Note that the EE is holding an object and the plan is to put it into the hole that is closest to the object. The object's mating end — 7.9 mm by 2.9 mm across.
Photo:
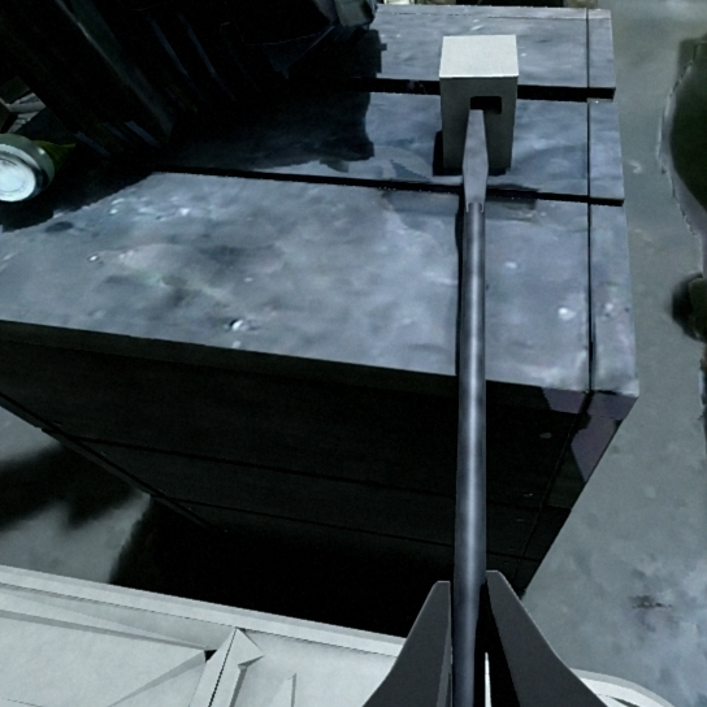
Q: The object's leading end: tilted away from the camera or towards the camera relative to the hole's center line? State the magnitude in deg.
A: towards, 8 deg

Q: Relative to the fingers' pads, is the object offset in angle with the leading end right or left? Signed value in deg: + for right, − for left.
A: +3

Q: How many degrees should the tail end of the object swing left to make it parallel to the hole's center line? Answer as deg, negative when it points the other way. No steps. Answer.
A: 0

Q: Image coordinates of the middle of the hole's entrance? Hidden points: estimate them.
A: (485, 106)

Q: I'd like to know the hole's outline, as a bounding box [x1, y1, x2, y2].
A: [469, 96, 502, 115]

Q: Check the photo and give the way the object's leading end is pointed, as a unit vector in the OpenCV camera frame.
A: [0.04, -0.88, 0.46]

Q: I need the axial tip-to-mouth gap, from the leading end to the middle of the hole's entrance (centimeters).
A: 0.33 cm

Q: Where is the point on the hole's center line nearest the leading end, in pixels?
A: (485, 110)

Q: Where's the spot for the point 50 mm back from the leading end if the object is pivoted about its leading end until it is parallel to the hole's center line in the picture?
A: (474, 196)

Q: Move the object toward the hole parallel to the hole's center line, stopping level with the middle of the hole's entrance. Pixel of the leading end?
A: (476, 106)
